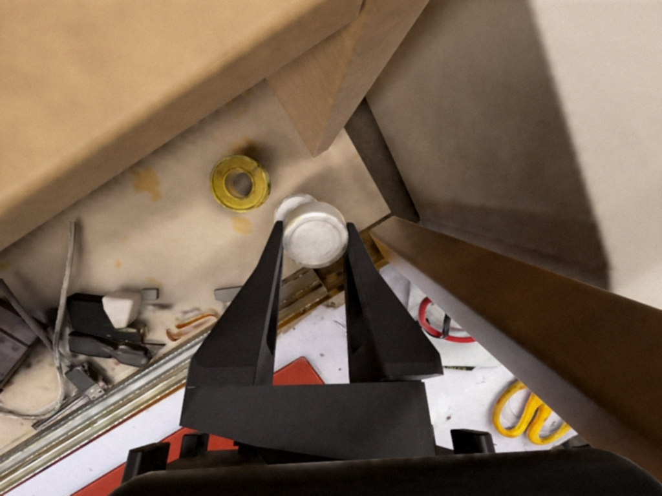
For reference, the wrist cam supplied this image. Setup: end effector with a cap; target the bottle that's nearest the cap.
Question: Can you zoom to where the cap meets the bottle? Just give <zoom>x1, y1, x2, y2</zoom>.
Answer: <zoom>260, 180, 390, 310</zoom>
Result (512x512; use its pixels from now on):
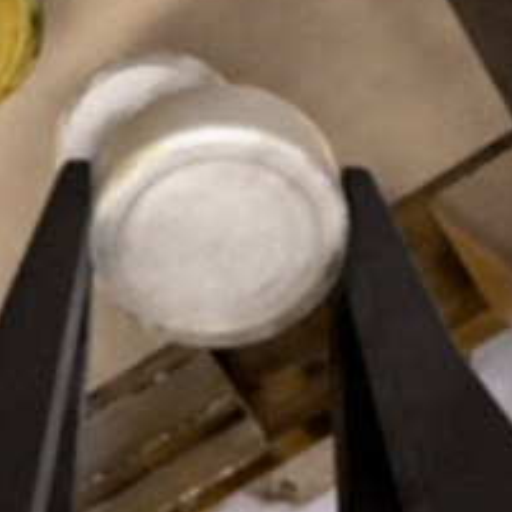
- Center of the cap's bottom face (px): (216,195)
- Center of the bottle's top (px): (152,159)
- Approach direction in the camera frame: [-0.09, -0.21, 0.97]
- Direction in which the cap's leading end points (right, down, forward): [-0.07, -0.58, 0.81]
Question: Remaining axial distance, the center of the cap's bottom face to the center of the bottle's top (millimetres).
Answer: Can't tell exactly when looking along the axis: about 3 to 20 mm. A look from the side would settle it.
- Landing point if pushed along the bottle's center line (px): (214,186)
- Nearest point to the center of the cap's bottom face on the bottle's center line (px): (151,167)
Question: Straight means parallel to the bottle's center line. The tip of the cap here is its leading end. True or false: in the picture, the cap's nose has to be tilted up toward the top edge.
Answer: False
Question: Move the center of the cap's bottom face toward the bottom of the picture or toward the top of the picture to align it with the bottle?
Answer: Up
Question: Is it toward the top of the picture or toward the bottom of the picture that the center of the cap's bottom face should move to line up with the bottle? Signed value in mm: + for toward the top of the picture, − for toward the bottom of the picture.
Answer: 3.7
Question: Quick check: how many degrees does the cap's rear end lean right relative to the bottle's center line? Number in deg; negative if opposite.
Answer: -1
